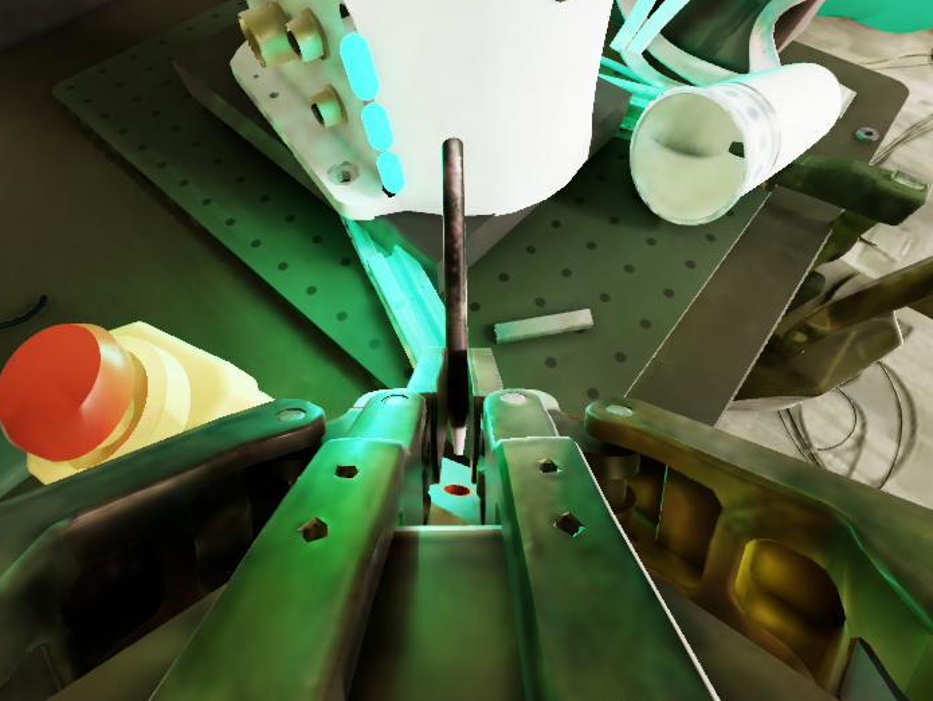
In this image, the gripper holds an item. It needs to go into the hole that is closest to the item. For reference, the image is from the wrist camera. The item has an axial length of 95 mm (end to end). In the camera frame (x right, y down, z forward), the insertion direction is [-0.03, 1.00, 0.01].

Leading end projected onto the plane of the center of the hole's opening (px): [457, 490]
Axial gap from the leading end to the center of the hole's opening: 11 mm
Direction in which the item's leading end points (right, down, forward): [0.02, 1.00, -0.01]
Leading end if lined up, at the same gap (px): [458, 454]
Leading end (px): [458, 454]
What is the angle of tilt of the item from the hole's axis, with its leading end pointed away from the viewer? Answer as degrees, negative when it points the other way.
-1
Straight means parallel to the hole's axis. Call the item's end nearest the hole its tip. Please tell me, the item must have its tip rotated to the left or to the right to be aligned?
To the left.
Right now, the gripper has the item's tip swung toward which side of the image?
Right
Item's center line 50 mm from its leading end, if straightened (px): [464, 289]
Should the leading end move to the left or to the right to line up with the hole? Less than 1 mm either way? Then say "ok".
ok
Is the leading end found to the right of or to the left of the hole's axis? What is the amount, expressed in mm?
0 mm
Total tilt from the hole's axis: 3 degrees
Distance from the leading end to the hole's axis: 0 mm
